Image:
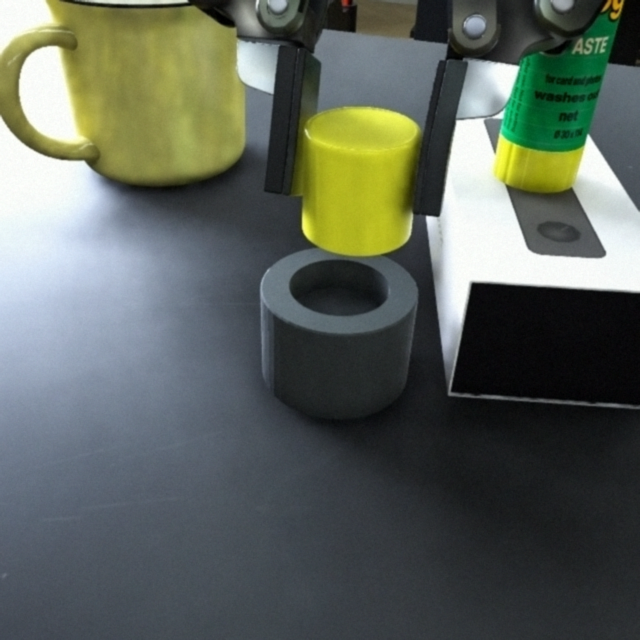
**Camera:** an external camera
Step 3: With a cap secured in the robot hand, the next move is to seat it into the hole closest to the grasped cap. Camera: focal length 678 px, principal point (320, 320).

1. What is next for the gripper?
Move the cap 3.9 mm left and 9.1 mm away from the camera. Then guide it straight in.
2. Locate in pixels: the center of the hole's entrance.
(339, 286)
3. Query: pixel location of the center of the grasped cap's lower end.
(356, 227)
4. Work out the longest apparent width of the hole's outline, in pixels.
101 px
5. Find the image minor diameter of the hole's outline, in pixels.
56 px
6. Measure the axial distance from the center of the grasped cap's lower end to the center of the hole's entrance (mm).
26.1 mm
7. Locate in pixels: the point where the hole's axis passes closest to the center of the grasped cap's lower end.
(343, 211)
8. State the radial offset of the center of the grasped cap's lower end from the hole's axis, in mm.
9.9 mm
